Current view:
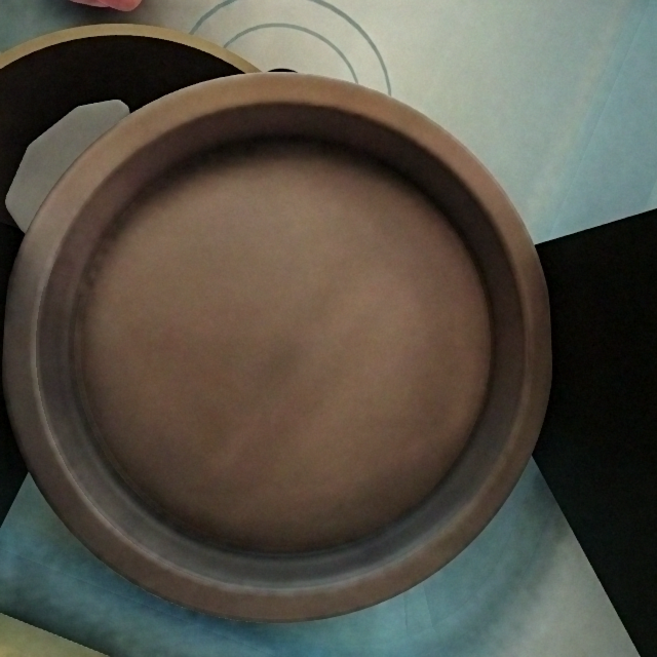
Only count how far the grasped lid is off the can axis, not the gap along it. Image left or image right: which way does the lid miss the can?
Image right
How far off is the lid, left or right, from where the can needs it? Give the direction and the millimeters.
22.9 mm right
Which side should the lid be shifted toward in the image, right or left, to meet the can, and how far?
Left, 22.9 mm
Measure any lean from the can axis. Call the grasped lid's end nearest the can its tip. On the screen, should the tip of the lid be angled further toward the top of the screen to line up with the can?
No
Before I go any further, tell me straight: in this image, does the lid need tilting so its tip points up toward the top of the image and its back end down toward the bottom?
No
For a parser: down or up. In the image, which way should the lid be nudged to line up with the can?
up
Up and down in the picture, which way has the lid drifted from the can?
Down
